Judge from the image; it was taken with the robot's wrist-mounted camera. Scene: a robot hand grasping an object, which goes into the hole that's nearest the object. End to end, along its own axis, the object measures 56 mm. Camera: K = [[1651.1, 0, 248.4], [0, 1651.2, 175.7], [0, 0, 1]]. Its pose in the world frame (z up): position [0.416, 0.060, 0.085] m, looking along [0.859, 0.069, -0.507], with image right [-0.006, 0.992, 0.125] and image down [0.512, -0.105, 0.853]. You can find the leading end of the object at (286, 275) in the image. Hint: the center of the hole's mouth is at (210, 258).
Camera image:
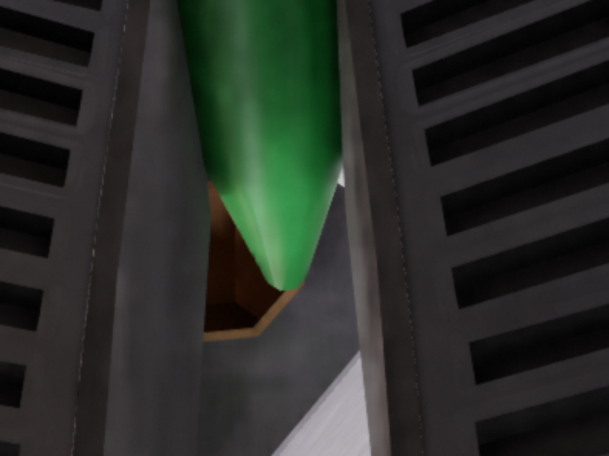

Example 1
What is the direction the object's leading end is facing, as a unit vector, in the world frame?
[0.99, 0.06, 0.12]
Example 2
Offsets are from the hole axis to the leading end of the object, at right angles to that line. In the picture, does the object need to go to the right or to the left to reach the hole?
It needs to go to the left.
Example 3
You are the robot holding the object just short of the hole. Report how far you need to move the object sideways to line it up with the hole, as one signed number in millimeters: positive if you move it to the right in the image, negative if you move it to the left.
-5.8 mm
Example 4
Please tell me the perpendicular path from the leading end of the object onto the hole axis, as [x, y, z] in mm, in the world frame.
[0.0, -5.2, -4.2]
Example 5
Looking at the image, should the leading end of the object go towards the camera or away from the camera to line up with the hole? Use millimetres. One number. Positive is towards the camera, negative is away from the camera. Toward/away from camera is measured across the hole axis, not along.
-3.4
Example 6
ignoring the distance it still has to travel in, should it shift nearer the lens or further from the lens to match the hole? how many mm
further from the lens, 3.4 mm
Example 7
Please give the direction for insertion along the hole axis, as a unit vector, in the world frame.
[1.00, 0.00, 0.00]
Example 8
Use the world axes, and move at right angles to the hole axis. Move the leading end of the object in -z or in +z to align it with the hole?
-z
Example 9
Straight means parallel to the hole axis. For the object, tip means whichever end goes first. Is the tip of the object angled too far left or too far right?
Too far right
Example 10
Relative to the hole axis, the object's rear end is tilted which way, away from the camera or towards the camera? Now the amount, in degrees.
Away, 6.1°
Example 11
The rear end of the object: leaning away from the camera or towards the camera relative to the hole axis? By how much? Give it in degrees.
Away, 6.1°
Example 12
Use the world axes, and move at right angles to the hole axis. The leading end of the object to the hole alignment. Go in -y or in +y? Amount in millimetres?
-y, 5.2 mm
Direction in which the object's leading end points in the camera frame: [0.07, 0.60, 0.80]
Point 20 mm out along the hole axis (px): (206, 119)
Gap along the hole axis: 3.9 mm
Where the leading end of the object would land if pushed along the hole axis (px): (285, 299)
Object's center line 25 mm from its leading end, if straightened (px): (296, 89)
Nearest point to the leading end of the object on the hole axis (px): (210, 234)
